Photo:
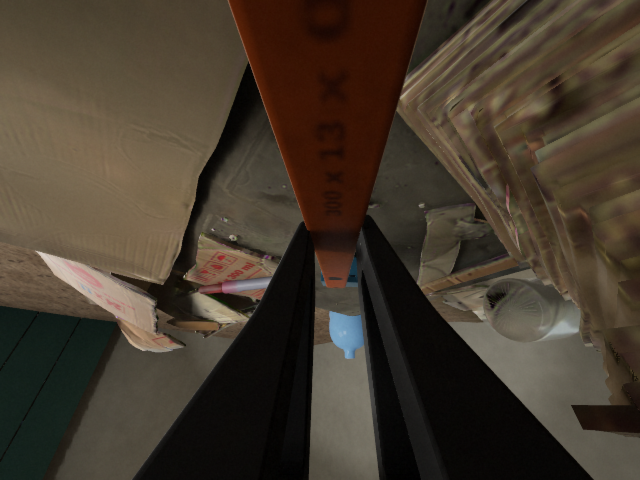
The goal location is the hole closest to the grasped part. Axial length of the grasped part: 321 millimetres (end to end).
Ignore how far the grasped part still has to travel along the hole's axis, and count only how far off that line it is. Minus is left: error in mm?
-8.8 mm

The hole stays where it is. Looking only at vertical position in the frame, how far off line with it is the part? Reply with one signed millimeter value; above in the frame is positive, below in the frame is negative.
-9.8 mm

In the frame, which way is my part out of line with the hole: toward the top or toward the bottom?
bottom

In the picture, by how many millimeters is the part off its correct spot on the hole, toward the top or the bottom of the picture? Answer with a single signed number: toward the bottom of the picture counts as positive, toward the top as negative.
+9.8 mm
